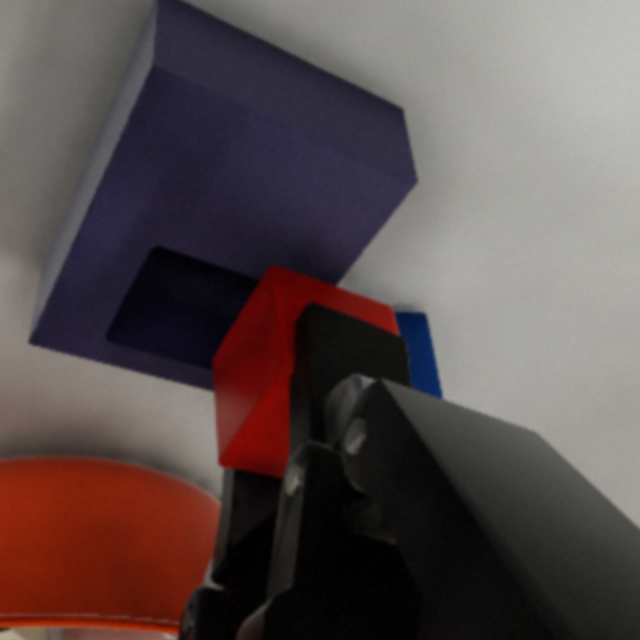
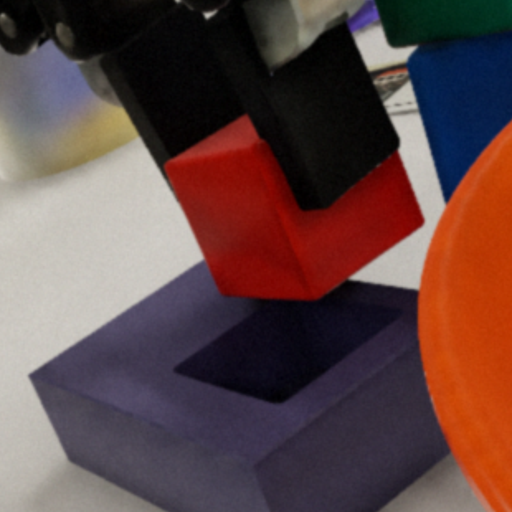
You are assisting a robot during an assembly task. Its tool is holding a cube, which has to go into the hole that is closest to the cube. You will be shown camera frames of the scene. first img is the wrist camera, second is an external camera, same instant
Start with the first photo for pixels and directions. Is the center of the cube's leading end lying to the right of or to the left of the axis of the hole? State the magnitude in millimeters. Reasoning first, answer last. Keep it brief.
Leading end at (301,332), hole at (198,316)
Gap along the axis ≈ 4.3 mm
Pushed straight in, it lands at (300,317)
Its miss has a component of 102.1 px to the right
Scale that way ≈ 4.7 px/mm
Offset = 102.1 / 4.7 = 21.7 mm
So: 21.7 mm right
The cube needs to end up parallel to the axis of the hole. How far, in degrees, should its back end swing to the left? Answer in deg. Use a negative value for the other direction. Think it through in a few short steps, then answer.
Leading end at (301,332)
10 mm back along its center line: (306,365)
If it were straight, that would be at (303,368)
The difference has a component of 2.2 px to the right
At about 4.84 px/mm, that's 2.2 / 4.84 = 0.5 mm
Its back end leans asin(0.5 / 10) = 3° that way, so its leading end points to the left
So: 3
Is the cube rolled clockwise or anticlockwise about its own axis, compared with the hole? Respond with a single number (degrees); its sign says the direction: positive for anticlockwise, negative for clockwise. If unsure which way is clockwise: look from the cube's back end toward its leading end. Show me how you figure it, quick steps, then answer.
Across its leading end, its midline runs from (238,312) to (359,351)
Matched to the hole, that would run from (237,312) to (359,350)
So it's rolled about 1° clockwise
So: -1
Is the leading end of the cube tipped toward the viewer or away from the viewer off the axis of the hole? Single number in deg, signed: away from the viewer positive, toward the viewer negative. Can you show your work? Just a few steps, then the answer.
If it were straight, the cube would be seen about 49° from end-on
It's seen about 44° from end-on
Its back end leans 49 - 44 = 5° toward the viewer, so its leading end points away from the viewer
So: 5
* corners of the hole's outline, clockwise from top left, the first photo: (153,243), (297,292), (234,376), (101,340)
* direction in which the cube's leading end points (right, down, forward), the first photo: [-0.17, -0.74, 0.66]
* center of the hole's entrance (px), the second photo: (283,342)
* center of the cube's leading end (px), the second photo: (319,263)
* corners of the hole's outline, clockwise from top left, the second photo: (168,371), (287,289), (408,310), (279,406)
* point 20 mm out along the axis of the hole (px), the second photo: (249,244)
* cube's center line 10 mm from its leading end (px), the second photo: (300,216)
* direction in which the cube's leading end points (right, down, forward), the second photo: [0.44, 0.84, 0.33]
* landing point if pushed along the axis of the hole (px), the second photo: (325,282)
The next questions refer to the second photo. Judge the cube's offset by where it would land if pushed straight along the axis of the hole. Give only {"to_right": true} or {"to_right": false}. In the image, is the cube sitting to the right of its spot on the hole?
{"to_right": true}
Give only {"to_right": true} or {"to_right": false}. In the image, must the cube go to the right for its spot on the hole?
{"to_right": false}
